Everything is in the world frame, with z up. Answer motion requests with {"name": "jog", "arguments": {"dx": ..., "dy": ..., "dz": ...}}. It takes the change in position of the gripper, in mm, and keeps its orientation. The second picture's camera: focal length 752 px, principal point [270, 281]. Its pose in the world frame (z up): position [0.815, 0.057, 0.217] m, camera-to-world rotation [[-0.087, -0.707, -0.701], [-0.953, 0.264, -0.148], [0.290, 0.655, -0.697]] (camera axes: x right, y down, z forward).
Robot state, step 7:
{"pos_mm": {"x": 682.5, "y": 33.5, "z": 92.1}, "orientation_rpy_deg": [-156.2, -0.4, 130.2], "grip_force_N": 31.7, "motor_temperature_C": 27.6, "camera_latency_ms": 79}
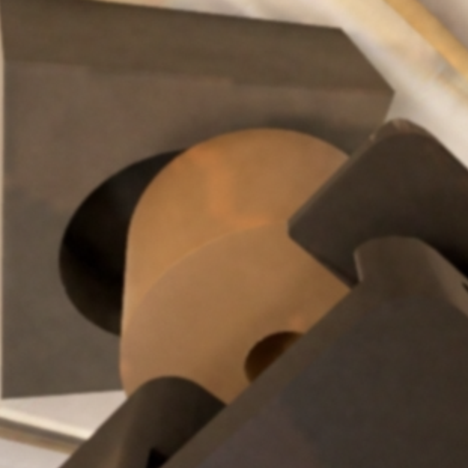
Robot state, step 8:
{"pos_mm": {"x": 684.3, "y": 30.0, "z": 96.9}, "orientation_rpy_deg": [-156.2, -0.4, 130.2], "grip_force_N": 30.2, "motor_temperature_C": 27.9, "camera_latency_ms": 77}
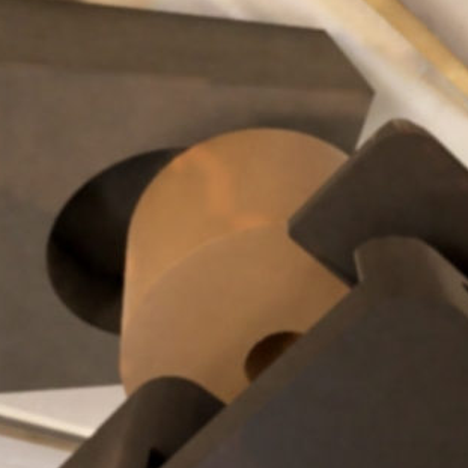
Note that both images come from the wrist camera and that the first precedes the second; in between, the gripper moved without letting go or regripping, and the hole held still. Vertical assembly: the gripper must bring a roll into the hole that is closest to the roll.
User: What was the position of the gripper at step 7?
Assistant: {"x": 682.5, "y": 33.5, "z": 92.1}
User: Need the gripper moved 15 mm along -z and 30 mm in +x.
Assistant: {"name": "jog", "arguments": {"dx": 30.0, "dy": 0.0, "dz": -15.0}}
